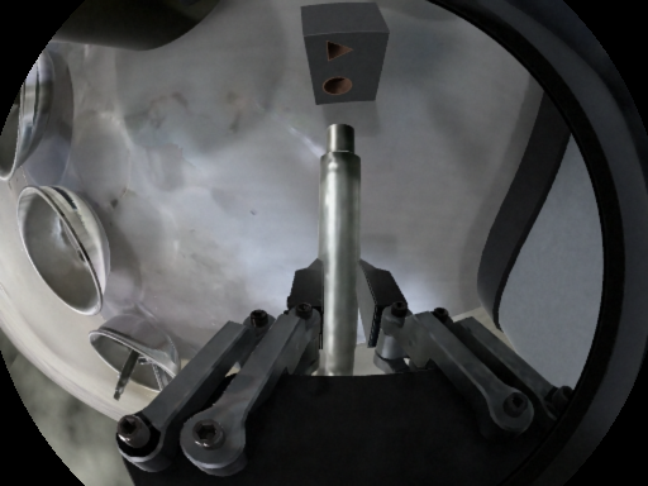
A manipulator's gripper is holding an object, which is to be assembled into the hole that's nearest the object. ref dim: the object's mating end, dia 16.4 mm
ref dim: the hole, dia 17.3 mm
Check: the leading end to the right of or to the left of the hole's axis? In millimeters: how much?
2.3 mm left

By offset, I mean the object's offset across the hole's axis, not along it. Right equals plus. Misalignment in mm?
-2.3 mm
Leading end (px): (340, 130)
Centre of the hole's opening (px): (337, 86)
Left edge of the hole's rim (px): (324, 87)
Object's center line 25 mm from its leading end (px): (340, 169)
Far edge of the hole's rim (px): (338, 93)
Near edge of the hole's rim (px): (336, 77)
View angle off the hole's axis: 50°
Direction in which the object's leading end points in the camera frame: [0.02, -1.00, 0.03]
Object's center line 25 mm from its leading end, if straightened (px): (345, 168)
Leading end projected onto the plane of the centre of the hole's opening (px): (333, 86)
